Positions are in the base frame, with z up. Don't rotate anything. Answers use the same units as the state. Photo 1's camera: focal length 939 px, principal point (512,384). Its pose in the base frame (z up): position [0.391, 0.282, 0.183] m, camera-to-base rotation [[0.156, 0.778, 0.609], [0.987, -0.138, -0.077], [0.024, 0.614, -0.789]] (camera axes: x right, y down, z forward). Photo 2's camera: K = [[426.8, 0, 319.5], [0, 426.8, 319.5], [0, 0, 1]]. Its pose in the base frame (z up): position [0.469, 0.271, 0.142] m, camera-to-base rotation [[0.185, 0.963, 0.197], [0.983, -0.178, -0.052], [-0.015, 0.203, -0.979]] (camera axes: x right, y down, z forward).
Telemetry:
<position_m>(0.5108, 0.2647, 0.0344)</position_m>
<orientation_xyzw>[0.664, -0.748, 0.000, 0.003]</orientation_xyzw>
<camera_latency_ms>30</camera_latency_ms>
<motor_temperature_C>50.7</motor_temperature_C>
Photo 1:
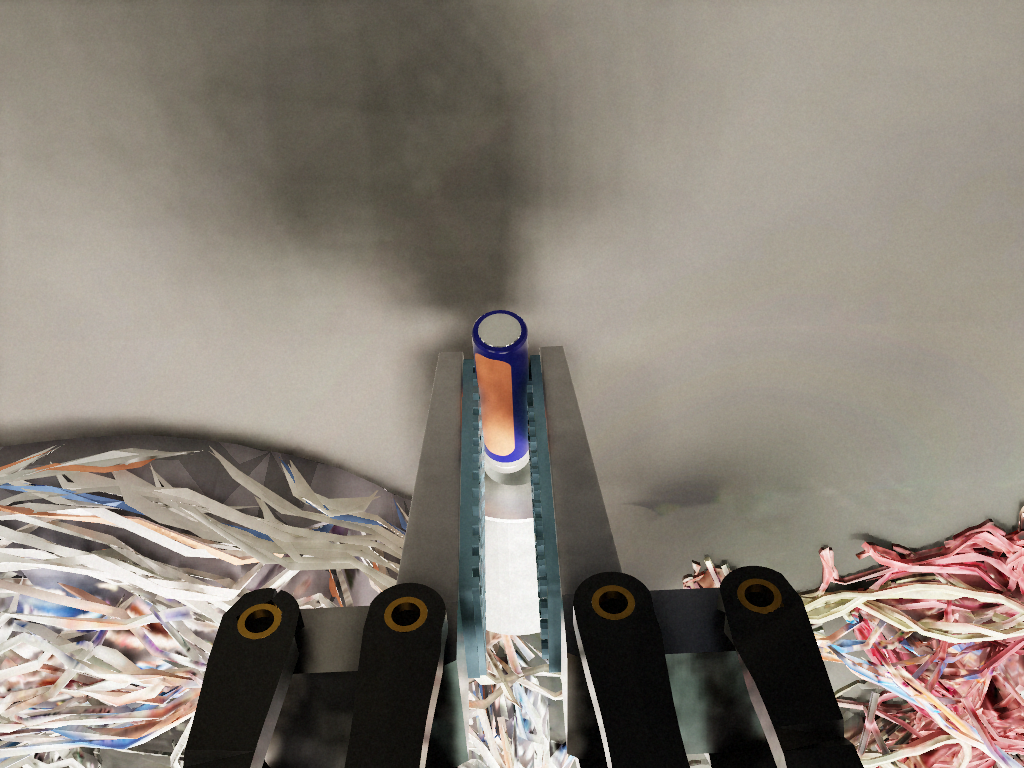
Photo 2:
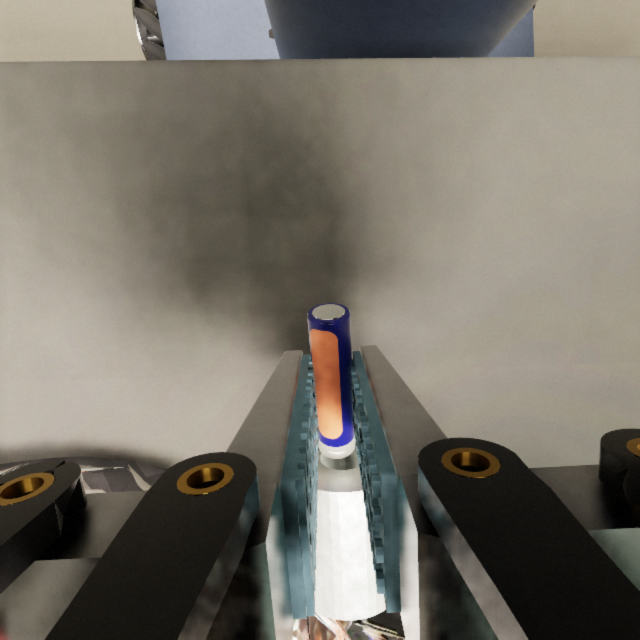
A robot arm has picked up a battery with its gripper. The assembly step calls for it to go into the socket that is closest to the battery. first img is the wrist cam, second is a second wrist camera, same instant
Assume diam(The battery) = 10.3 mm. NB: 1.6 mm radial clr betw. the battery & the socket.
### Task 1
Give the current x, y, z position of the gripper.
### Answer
(0.5108, 0.2647, 0.0344)
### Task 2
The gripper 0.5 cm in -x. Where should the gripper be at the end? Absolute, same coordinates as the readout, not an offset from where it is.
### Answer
(0.5058, 0.2647, 0.0344)
